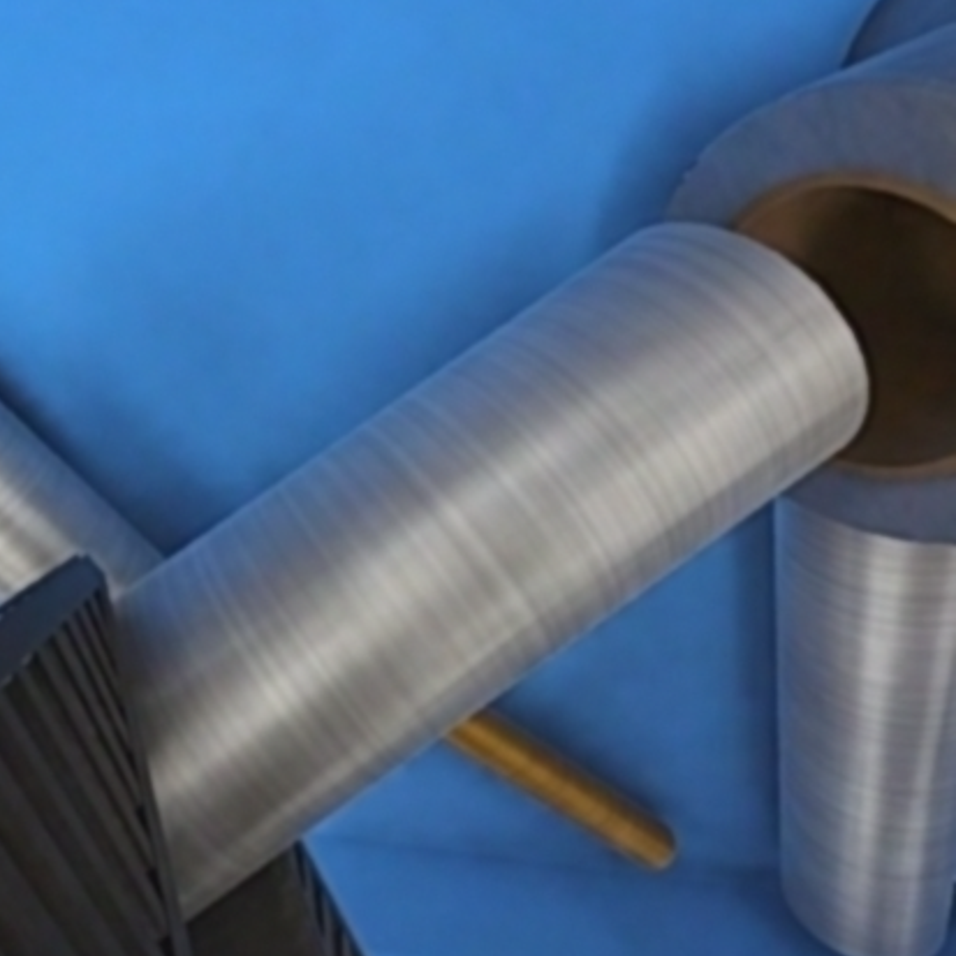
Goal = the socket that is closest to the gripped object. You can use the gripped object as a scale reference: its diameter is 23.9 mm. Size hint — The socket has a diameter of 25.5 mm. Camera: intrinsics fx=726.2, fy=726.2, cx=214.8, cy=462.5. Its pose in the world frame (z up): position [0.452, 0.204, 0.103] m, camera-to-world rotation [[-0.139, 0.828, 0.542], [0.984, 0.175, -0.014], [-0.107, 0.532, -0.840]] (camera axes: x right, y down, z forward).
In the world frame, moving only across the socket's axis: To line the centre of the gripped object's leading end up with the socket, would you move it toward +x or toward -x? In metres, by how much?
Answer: +x, 0.0020 m
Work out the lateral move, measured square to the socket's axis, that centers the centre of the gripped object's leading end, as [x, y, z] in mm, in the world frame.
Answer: [2.0, 2.0, 2.2]
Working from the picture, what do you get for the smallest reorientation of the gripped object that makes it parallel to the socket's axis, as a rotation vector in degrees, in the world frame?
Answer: [4, -3, -10]
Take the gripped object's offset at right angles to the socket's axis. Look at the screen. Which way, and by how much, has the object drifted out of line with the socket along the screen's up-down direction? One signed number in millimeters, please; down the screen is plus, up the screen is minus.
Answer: -3.6 mm
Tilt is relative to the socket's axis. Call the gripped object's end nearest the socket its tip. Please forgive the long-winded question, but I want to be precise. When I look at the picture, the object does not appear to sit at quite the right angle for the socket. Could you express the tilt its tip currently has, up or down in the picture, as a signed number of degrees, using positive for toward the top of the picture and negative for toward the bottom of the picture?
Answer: +10°
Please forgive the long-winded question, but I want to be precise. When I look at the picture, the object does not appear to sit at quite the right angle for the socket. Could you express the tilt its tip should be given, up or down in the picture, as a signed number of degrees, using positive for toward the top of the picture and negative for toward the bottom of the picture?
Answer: -10°
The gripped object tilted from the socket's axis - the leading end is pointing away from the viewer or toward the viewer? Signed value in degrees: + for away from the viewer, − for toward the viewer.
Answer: -5
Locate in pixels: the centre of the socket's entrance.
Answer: [838, 333]
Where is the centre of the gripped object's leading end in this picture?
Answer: [725, 340]
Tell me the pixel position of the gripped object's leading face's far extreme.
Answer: [651, 376]
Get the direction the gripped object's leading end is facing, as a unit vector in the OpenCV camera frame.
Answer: [0.82, -0.57, 0.04]
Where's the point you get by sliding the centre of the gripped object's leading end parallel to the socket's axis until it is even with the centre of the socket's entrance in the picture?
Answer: [813, 298]
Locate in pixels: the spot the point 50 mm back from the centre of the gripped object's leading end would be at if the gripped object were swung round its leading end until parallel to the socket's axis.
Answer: [198, 586]
